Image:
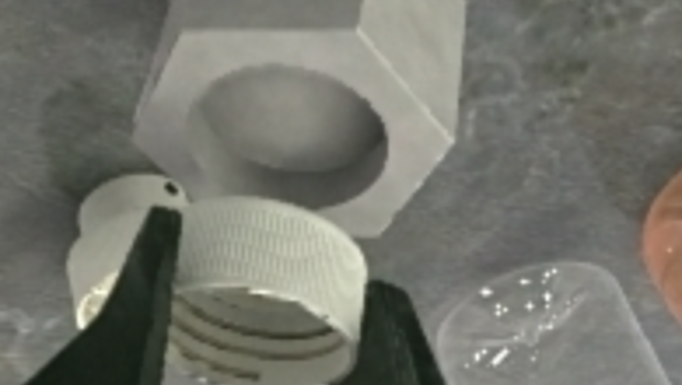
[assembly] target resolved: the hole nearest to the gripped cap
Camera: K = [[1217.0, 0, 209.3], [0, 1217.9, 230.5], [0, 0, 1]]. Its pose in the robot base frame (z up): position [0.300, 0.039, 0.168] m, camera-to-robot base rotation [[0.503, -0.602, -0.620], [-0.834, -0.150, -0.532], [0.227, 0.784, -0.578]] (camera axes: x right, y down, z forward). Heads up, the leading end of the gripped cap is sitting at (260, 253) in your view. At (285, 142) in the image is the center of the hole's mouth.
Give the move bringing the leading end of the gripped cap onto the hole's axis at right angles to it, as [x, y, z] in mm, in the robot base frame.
[0.1, -0.1, 0.1]

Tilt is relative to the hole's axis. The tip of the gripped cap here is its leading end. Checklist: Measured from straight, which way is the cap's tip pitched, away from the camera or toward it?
The tip is pitched 7° toward the camera.

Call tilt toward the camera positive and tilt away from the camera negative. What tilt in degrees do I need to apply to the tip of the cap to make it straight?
-7°

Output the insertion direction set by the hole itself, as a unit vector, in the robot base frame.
[0.16, -0.38, -0.91]
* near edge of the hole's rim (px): (300, 67)
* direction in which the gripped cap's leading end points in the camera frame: [0.18, -0.83, 0.53]
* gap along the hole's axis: 2.16 cm
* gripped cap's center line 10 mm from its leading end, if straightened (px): (248, 311)
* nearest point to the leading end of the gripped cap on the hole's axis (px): (262, 253)
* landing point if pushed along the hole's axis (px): (284, 141)
